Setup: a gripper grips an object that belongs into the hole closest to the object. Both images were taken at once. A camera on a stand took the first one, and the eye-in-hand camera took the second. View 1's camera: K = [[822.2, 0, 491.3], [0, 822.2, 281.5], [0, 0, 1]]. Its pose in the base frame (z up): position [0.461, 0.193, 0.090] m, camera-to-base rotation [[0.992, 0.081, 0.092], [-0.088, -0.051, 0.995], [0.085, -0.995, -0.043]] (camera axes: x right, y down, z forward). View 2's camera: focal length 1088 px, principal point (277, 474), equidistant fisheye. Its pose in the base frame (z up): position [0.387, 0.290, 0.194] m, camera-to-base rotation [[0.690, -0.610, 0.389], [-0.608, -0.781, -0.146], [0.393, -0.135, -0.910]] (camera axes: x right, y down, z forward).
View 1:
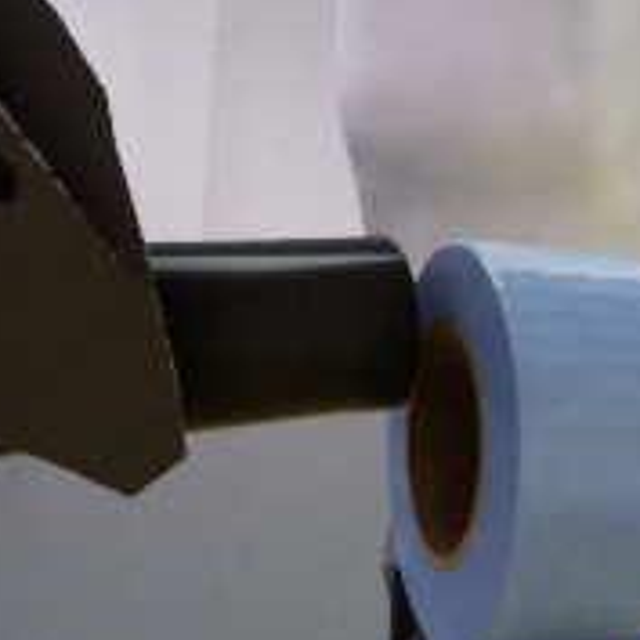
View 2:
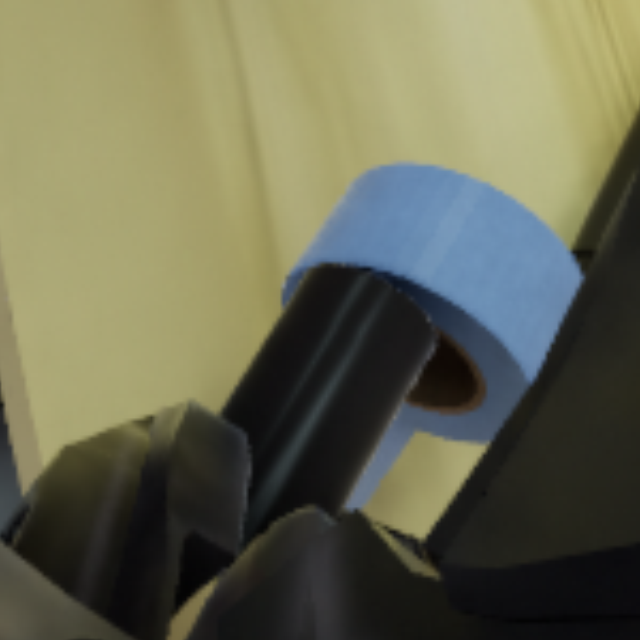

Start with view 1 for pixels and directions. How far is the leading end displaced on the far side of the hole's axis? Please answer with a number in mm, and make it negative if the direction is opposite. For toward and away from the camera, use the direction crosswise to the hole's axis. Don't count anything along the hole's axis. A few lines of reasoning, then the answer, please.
View 1: leading end at (394, 321), hole at (439, 440)
View 2: leading end at (372, 306), hole at (404, 359)
Let g be the gap along the axis, d the offset away from view 1's camera, and s the offset downward in view 1
s ≈ -11.7 mm
In view 1 it looks 4.8 mm out along the axis: 0.95 g + 0.32 d + 0.02 s = 4.8
In view 2 it looks -6.7 mm across the axis (right is positive): -0.99 d - 0.15 s = -6.7
Solving: g = 2.4 mm, d = 8.5 mm
Answer: +8.5
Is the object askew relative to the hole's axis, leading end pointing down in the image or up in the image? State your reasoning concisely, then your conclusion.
Leading end at (394, 321)
20 mm back along its center line: (193, 336)
If it were straight, that would be at (193, 312)
The difference has a component of 24.9 px down in the image
At about 10.41 px/mm, that's 24.9 / 10.41 = 2.4 mm
Its rear end leans asin(2.4 / 20) = 7° that way, so its leading end points up in the image
Answer: up
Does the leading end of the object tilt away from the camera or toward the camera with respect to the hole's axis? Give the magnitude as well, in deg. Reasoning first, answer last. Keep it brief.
If it were straight, the object would be seen about 75° from end-on
It's seen about 73° from end-on
Its rear end leans 75 - 73 = 2° toward the camera, so its leading end points away from the camera
Answer: away, 2°
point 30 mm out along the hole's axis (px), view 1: (92, 443)
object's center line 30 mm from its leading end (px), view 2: (250, 513)
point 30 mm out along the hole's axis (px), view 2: (296, 544)
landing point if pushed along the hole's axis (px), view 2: (381, 291)
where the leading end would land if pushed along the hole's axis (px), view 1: (417, 322)
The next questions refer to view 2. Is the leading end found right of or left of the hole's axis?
left
